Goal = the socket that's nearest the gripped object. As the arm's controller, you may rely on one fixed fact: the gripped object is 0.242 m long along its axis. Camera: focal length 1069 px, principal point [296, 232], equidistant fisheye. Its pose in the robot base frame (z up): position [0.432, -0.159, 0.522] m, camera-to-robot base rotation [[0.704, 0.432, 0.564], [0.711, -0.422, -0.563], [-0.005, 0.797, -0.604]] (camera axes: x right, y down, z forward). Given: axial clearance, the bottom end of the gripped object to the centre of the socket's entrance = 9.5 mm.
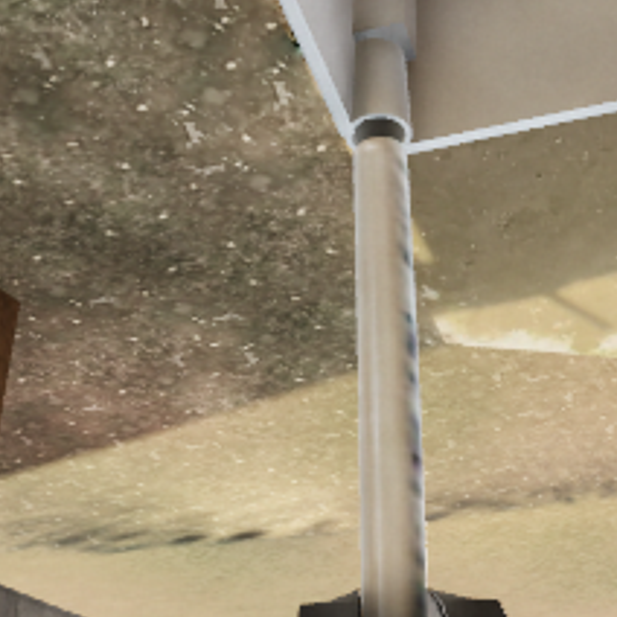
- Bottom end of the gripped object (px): [380, 153]
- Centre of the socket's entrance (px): [378, 136]
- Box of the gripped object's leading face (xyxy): [353, 136, 406, 169]
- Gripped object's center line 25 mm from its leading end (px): [383, 231]
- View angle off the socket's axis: 48°
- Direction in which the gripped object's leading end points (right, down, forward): [0.01, -0.83, 0.55]
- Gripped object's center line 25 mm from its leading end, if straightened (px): [384, 227]
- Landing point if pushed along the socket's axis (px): [378, 126]

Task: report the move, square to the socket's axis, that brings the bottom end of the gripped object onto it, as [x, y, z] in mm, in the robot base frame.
[2.9, -2.5, 0.0]

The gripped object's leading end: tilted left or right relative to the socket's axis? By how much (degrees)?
1° right

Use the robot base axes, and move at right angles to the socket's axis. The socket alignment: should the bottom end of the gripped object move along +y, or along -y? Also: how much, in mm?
2.5 mm -y

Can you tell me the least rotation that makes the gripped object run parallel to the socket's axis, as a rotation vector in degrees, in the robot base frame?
[-3, -2, 0]

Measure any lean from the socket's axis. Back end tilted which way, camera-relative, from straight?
Away from the camera.

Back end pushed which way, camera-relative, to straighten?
Toward the camera.

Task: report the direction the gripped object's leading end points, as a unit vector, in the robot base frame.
[-0.04, 0.05, -1.00]
